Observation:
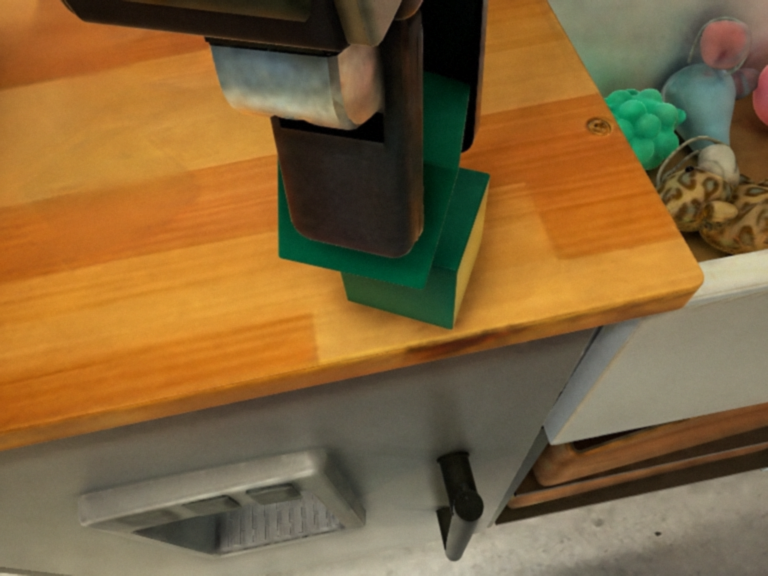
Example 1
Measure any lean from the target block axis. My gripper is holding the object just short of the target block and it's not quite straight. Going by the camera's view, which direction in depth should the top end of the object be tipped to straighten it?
Toward the camera

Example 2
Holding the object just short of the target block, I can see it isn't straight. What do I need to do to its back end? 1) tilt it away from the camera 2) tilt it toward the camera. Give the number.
2

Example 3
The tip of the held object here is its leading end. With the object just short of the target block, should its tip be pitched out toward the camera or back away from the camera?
Back away from the camera

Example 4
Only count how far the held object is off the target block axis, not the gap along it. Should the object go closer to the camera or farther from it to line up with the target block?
Farther

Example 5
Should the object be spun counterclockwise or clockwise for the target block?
Clockwise

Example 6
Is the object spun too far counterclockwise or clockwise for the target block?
Counterclockwise

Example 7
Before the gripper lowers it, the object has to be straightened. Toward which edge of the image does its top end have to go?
Left

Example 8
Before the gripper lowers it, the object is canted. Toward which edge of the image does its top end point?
Right

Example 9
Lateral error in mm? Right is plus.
-10.9 mm
